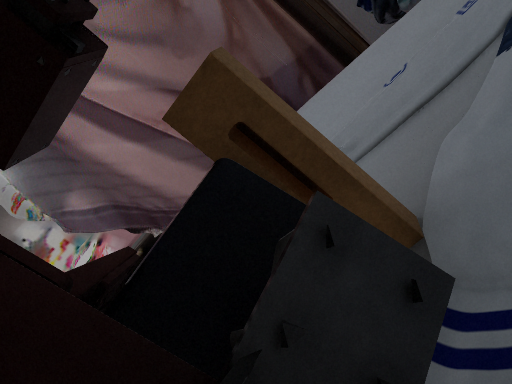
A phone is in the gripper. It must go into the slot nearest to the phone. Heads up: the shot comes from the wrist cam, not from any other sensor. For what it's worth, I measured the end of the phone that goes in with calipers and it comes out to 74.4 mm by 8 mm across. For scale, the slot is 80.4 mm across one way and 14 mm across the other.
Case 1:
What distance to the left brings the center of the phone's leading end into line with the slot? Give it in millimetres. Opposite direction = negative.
0.3
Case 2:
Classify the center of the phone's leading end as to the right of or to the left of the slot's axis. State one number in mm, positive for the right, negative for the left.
0.3
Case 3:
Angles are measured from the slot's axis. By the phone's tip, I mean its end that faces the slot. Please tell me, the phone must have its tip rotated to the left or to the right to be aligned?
To the left.
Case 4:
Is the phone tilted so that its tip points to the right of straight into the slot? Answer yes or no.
yes
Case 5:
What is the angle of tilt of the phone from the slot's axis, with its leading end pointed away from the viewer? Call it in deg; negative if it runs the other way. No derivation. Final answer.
-8
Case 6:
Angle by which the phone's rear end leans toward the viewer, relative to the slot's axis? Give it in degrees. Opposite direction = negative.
-8
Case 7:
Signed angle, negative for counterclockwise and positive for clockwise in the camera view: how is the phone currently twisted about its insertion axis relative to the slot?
-10°
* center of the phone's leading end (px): x=276, y=190
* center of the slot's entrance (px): x=281, y=168
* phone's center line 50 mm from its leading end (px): x=252, y=246
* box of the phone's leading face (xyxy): [222, 155, 329, 225]
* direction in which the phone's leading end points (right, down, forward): [0.26, -0.52, 0.82]
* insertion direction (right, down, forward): [0.16, -0.42, 0.89]
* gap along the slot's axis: 32.9 mm
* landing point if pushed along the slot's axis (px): x=282, y=168
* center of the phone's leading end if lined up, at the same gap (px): x=275, y=190
